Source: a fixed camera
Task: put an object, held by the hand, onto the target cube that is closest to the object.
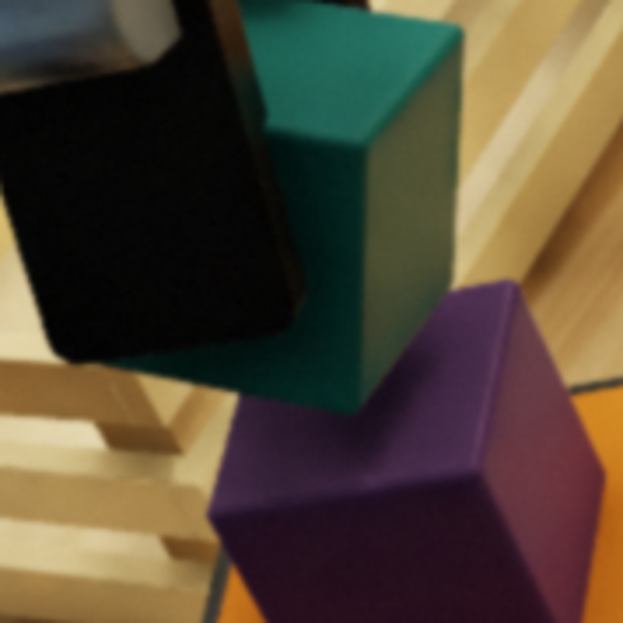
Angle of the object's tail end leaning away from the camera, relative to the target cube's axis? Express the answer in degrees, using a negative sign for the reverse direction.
4
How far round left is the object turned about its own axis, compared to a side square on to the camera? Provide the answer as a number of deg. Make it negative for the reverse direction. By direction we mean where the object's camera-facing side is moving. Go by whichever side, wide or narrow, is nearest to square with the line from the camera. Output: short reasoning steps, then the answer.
Across its bottom, its midline runs from x=131, y=299 to x=407, y=353
Square to the camera, that would run from x=119, y=324 to x=416, y=327
So it's rolled about 21° left
Final answer: 21
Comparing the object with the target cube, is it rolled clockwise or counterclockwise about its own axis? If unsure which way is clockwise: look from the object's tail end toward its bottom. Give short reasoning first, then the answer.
Across its bottom, its midline runs from x=131, y=299 to x=407, y=353
Matched to the target cube, that would run from x=124, y=309 to x=413, y=343
So it's rolled about 8° clockwise
Final answer: Clockwise
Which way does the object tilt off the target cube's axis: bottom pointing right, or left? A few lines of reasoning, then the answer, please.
Bottom at x=267, y=325
20 mm back along its center line: x=270, y=114
If it were straight, that would be at x=176, y=150
The difference has a component of 101.0 px right
At about 12.19 px/mm, that's 101.0 / 12.19 = 8.3 mm
Its tail end leans asin(8.3 / 20) = 25° that way, so its bottom points left
Final answer: Left
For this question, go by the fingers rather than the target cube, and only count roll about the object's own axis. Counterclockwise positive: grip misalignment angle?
-7°
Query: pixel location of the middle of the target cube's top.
x=359, y=393
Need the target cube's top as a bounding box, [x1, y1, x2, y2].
[199, 271, 518, 517]
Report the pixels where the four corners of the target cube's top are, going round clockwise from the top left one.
x=252, y=321, x=518, y=271, x=478, y=472, x=199, y=517
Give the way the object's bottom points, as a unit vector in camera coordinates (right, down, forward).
[0.06, 0.86, 0.50]
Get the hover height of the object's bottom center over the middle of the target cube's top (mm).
10.5
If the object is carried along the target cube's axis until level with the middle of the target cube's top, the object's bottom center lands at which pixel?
x=312, y=413
